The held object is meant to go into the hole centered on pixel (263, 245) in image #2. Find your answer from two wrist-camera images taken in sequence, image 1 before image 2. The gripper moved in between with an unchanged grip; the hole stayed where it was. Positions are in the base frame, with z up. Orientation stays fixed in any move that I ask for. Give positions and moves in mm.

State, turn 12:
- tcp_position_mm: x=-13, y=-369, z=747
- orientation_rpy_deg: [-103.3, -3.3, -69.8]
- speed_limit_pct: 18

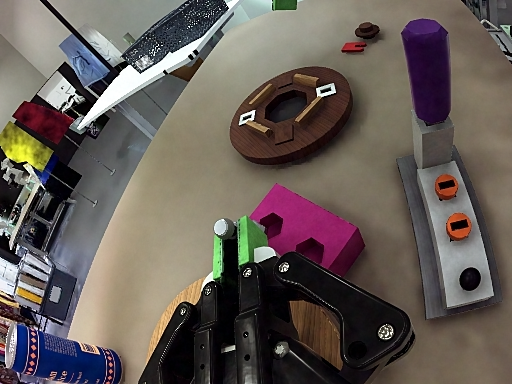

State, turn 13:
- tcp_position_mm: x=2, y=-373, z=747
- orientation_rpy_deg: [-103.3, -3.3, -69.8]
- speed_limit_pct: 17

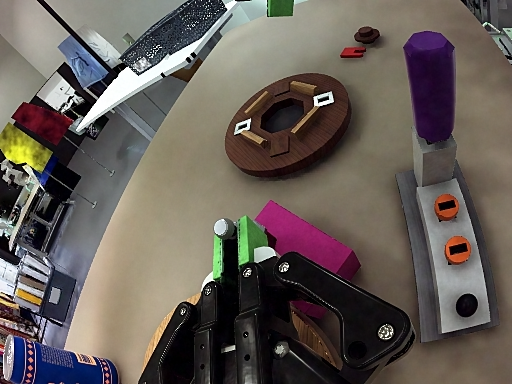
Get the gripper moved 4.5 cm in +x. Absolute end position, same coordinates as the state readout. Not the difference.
x=47, y=-373, z=747
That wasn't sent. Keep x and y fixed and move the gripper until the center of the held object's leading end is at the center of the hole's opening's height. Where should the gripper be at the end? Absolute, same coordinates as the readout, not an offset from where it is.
x=2, y=-373, z=731
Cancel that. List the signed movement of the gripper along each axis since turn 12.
x=15, y=-4, z=0
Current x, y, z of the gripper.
x=2, y=-373, z=747
